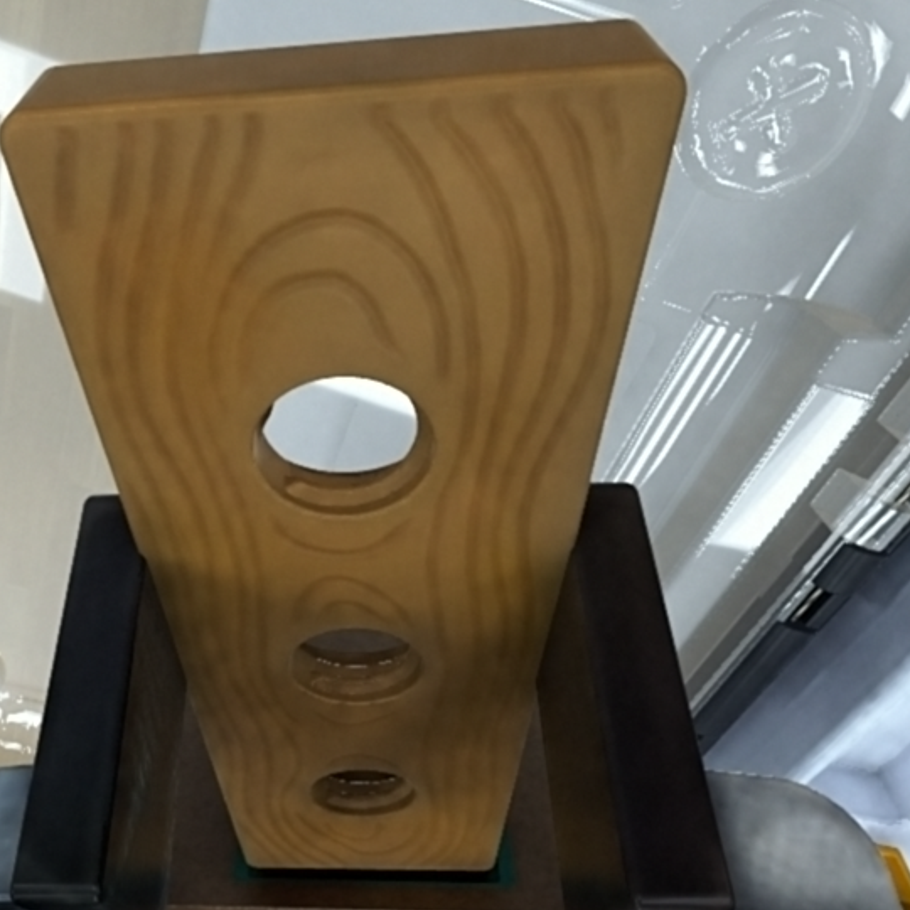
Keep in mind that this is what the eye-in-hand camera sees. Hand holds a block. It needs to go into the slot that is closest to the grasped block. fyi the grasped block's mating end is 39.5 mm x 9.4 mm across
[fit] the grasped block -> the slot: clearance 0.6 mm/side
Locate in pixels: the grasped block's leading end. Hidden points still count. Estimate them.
(368, 841)
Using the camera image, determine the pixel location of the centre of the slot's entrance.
(371, 850)
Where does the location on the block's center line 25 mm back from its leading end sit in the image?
(364, 770)
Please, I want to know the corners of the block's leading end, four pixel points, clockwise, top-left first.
(252, 812), (486, 814), (493, 872), (247, 868)
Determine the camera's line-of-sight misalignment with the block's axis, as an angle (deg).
22
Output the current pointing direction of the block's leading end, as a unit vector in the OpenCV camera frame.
[0.09, 0.69, 0.72]
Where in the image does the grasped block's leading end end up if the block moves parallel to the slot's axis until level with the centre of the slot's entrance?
(368, 849)
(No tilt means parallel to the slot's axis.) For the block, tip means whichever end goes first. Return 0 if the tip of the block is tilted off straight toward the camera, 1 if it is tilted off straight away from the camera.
1
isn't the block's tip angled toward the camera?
no
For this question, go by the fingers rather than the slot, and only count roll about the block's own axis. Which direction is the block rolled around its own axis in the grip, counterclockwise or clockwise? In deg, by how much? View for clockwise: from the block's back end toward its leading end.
0 degrees
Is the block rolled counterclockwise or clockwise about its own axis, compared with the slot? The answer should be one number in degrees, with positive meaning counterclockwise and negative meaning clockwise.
1
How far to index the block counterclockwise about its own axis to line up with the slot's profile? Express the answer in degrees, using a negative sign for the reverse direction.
-1
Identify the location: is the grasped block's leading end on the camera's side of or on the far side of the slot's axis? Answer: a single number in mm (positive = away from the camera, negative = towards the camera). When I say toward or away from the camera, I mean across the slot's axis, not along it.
0.2
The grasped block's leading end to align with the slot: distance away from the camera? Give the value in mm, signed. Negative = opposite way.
-0.2
